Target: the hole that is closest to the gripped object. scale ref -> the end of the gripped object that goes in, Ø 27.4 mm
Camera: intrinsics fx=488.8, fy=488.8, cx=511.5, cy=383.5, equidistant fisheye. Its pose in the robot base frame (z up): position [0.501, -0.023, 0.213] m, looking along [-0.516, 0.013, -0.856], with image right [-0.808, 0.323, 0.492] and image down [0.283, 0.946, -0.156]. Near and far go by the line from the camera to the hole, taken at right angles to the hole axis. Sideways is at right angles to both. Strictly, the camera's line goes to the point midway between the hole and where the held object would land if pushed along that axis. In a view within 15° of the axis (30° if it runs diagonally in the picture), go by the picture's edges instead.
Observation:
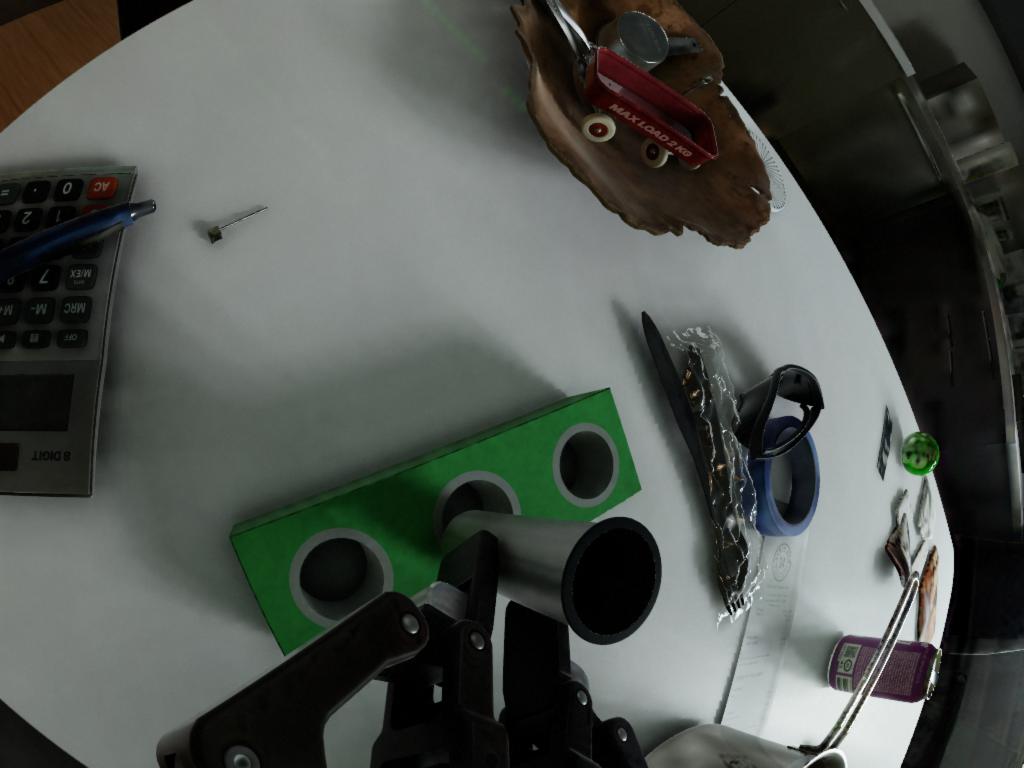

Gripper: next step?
Move the gripped object 10 mm up in the image and 3 mm farther from the camera. Then slide it straight in.
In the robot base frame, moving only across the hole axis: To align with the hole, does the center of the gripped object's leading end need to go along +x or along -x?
-x
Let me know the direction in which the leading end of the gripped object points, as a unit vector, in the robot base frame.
[0.01, 0.00, -1.00]
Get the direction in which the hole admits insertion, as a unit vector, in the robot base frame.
[0.00, 0.00, -1.00]
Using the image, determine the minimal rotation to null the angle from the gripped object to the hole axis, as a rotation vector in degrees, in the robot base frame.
[0, 0, 0]
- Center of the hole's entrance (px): [478, 519]
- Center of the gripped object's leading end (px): [473, 543]
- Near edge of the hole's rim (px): [443, 509]
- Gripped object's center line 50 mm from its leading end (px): [545, 564]
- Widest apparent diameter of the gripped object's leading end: 68 px
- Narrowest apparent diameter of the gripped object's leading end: 62 px
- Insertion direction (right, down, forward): [-0.49, 0.16, 0.86]
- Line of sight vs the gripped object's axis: 26°
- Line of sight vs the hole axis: 26°
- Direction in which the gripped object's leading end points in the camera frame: [-0.50, 0.16, 0.85]
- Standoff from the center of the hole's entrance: 6 mm
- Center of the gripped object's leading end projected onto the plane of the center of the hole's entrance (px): [466, 541]
